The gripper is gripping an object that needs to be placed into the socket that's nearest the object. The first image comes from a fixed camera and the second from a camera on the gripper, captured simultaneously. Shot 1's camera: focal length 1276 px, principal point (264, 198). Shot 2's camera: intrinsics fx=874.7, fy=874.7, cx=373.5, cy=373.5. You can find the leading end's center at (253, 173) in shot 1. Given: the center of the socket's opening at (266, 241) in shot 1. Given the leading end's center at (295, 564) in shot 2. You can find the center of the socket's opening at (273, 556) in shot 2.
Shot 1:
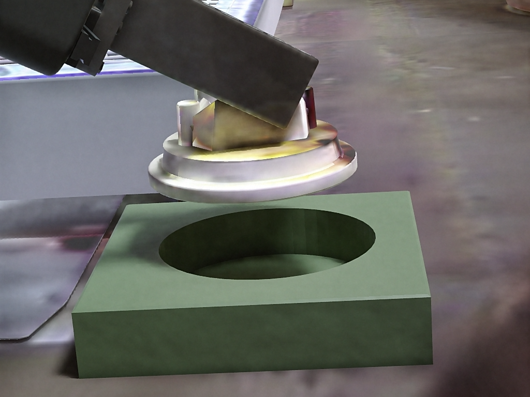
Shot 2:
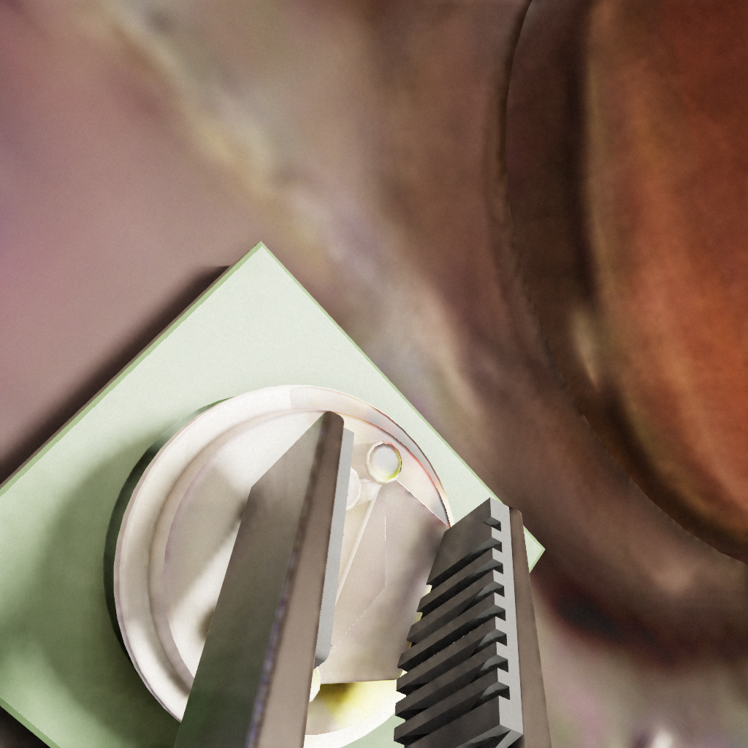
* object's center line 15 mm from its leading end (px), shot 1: (249, 128)
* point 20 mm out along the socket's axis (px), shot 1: (262, 182)
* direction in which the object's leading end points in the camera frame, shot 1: [0.07, 0.95, 0.29]
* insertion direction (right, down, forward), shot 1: [0.07, 0.95, 0.29]
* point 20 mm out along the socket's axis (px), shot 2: (310, 560)
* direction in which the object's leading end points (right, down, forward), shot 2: [-0.46, 0.14, 0.88]
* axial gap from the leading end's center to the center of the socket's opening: 22 mm
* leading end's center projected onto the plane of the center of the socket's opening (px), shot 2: (255, 559)
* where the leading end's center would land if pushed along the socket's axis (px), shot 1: (257, 238)
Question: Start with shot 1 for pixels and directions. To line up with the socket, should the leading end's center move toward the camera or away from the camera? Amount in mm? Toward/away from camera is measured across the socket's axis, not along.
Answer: toward, 3 mm
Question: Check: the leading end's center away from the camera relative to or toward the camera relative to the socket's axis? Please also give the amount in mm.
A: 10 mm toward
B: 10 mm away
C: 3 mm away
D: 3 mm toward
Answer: C
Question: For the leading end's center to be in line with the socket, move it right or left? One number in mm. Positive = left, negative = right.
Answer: -3
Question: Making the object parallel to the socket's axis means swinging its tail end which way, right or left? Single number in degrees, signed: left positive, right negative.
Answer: 0
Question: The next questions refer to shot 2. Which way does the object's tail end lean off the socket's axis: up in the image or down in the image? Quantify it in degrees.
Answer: 0°
